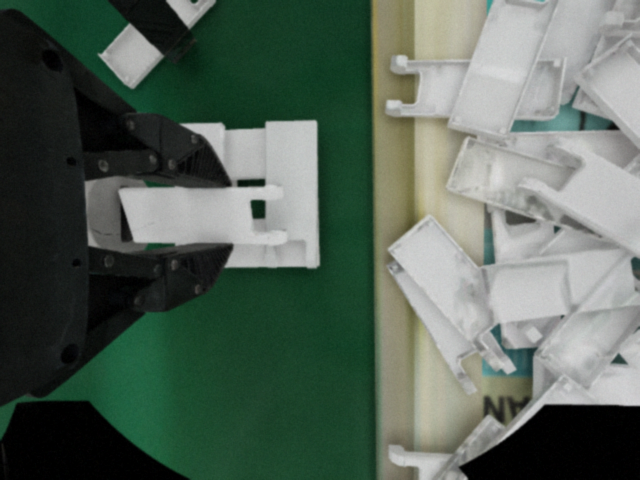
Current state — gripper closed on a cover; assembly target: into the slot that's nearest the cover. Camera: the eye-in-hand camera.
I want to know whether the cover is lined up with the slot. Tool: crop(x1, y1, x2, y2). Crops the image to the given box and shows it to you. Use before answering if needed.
crop(80, 10, 380, 310)
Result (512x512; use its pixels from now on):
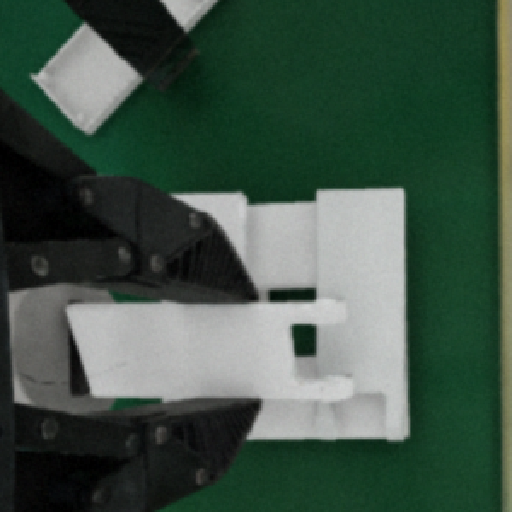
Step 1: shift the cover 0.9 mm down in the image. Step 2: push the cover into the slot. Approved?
Not yet. That move goes the wrong way. Roll the cover 20.9° clockwise, as seen from its tail end. Shift the cover 0.9 mm up in the image. Then slide it straight in.
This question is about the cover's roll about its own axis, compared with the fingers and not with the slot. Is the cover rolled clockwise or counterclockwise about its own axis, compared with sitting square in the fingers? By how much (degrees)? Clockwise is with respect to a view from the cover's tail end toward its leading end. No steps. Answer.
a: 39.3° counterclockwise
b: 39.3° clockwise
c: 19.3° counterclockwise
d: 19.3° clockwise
c
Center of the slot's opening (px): (79, 348)
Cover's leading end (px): (85, 350)
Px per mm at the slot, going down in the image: 2.5
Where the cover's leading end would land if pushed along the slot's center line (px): (79, 350)
